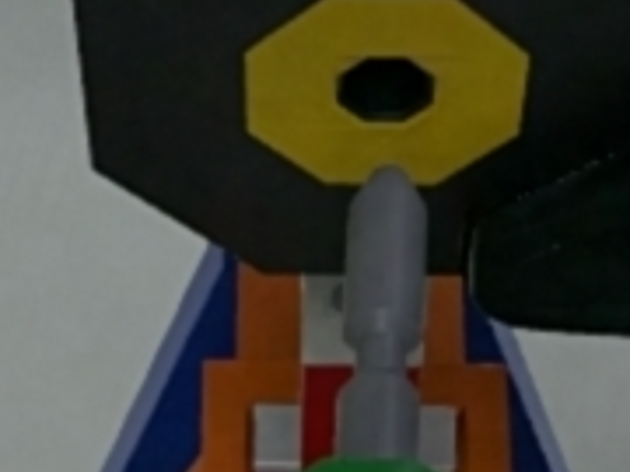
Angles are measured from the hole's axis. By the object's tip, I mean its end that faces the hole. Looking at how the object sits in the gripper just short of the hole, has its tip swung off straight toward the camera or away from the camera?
Its tip has swung 6° away from the camera.
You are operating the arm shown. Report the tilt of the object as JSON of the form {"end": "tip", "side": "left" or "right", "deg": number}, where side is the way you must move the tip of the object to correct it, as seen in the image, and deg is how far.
{"end": "tip", "side": "left", "deg": 4}
